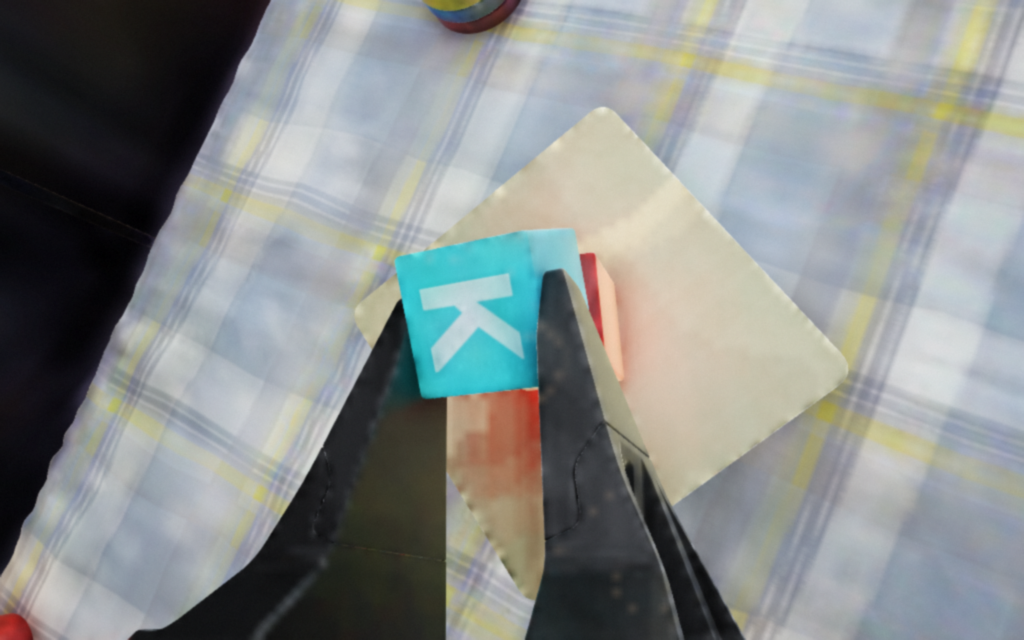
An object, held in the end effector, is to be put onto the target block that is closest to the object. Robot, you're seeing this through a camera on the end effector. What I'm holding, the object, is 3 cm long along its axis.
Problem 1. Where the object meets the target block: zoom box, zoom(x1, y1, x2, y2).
zoom(370, 170, 650, 450)
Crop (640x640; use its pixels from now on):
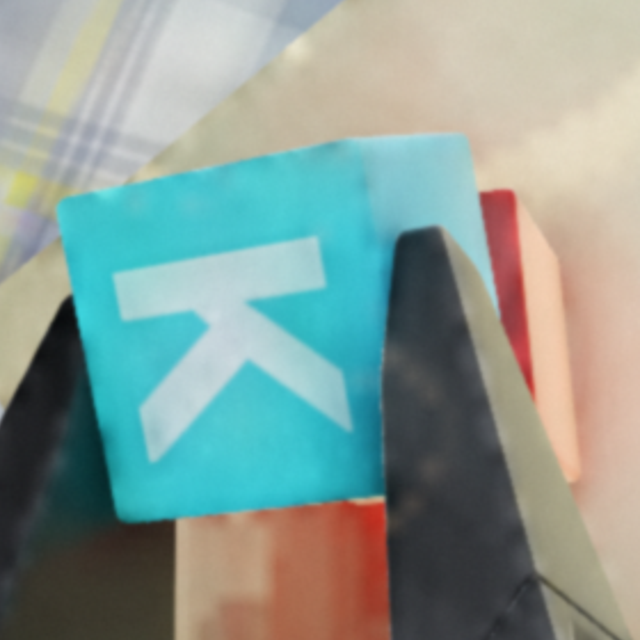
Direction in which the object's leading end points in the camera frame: [0.38, -0.14, 0.91]

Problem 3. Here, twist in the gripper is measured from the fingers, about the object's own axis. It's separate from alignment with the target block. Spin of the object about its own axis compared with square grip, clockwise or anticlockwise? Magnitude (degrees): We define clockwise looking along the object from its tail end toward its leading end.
Clockwise, 0.5°
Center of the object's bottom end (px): (360, 299)
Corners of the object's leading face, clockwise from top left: (209, 183), (469, 129), (521, 422), (261, 454)
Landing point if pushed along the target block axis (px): (396, 328)
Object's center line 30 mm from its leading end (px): (230, 341)

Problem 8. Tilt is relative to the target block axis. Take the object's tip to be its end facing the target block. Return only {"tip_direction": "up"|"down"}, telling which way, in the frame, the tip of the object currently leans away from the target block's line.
{"tip_direction": "up"}

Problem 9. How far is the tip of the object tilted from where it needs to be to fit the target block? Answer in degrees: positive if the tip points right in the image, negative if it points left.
+5.9°

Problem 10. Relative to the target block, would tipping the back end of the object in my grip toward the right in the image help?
Yes
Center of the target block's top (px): (393, 331)
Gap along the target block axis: 13.9 mm

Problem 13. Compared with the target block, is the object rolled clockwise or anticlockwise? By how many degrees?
Clockwise, 0.3°

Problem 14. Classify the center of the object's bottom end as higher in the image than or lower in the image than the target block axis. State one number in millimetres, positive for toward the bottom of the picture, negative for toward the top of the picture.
-0.3
